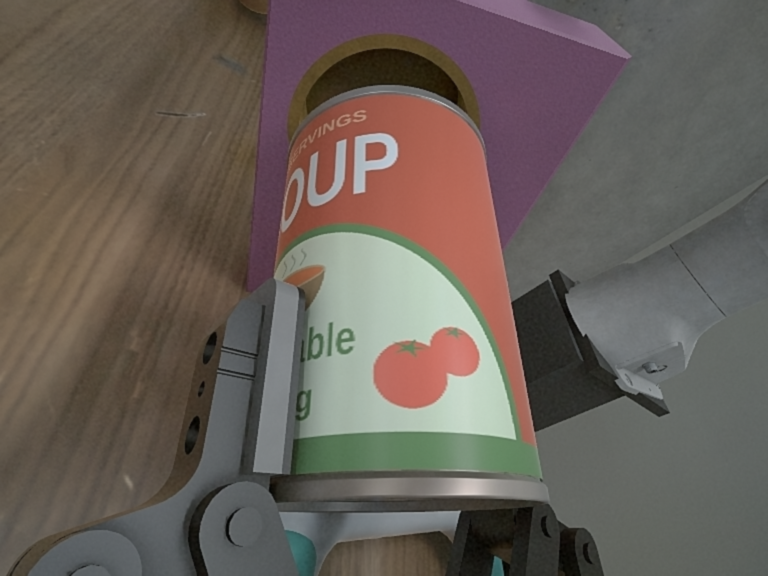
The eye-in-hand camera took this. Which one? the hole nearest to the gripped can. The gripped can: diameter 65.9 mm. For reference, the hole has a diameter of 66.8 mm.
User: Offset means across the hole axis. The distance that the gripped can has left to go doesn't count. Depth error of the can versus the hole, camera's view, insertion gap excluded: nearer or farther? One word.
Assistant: nearer
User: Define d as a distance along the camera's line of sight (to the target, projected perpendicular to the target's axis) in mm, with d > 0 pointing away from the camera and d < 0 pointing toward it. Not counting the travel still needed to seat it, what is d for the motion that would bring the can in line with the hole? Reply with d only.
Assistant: 4.9
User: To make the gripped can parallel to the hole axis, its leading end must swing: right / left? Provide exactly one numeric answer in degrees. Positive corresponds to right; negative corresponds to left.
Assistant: -1.8
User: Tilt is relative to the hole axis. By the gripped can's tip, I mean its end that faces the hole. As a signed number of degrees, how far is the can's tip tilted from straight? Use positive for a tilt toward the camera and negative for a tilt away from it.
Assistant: +13.1°
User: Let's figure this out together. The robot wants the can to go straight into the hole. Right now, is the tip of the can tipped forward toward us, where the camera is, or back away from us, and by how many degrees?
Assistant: Forward toward us, 13.1 degrees.
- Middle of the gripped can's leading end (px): (386, 172)
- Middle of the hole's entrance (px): (384, 140)
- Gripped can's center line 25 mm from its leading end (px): (388, 231)
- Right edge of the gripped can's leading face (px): (484, 167)
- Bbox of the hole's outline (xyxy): [299, 48, 468, 208]
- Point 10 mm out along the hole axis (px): (385, 153)
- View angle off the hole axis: 28.2 deg
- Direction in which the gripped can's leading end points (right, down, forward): [-0.01, -0.87, 0.49]
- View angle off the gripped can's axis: 45.3 deg
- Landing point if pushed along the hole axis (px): (383, 128)
